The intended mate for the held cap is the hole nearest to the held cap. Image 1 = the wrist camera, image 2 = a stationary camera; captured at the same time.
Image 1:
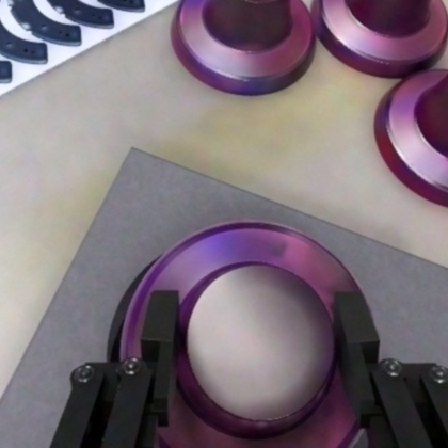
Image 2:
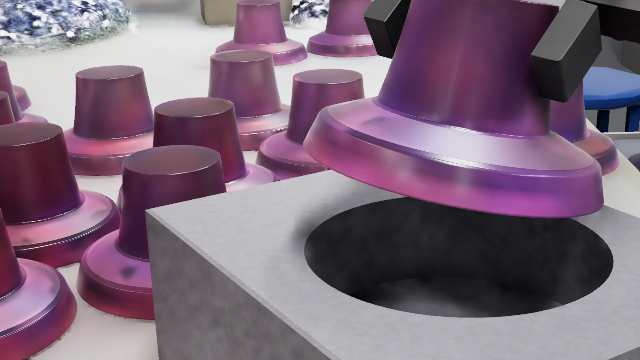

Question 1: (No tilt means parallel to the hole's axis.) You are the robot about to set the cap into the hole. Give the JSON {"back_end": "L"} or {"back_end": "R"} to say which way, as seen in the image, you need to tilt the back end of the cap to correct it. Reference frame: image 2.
{"back_end": "L"}
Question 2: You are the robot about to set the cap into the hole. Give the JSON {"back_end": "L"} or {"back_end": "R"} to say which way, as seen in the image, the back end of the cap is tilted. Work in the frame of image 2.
{"back_end": "R"}
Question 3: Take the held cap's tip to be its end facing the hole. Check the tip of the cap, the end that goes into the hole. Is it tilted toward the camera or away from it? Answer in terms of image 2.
Toward the camera
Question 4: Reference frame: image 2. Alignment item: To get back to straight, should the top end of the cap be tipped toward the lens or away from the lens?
The top end should be tipped 6° toward the lens.
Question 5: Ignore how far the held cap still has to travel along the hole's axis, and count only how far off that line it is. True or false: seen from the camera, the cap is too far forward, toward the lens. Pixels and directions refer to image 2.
False
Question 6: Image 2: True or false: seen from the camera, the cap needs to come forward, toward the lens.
True
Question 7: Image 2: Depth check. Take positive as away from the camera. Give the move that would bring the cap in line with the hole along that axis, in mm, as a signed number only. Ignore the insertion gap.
-5.3
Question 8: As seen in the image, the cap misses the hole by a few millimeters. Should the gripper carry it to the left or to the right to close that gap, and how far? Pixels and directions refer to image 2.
To the right, 1.7 mm
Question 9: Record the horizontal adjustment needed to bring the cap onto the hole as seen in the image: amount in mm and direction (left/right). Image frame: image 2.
1.7 mm right
